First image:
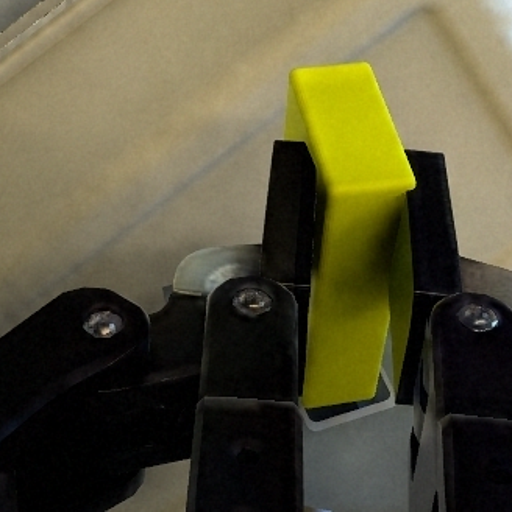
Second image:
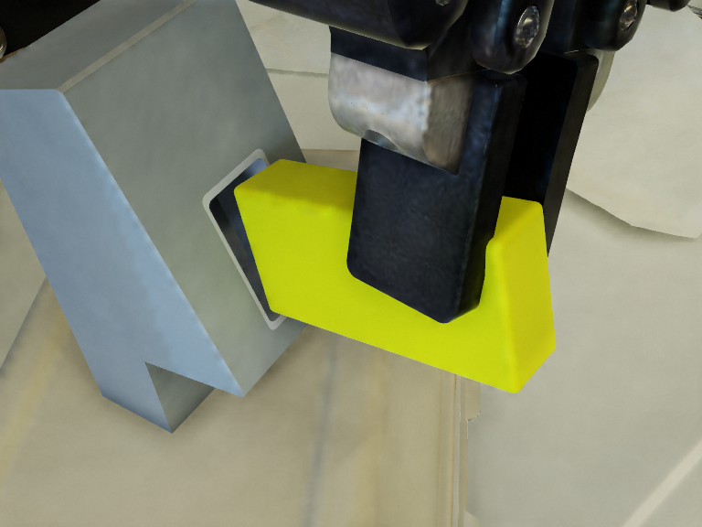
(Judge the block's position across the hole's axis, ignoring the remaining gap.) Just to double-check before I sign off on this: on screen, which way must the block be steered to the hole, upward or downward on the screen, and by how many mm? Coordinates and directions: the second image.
Downward, 1.5 mm
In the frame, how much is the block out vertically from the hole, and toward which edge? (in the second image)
1.5 mm, toward the top edge
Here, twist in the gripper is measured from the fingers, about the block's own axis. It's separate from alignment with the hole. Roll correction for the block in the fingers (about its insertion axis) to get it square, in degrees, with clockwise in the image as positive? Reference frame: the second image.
15°
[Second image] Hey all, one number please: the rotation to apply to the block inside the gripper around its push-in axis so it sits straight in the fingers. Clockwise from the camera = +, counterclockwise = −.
15°
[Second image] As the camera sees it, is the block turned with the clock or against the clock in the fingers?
against
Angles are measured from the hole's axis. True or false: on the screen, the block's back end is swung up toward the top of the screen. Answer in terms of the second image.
False
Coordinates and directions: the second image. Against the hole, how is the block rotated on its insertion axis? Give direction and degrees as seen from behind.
Clockwise 9°
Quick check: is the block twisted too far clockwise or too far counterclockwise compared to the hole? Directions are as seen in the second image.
clockwise
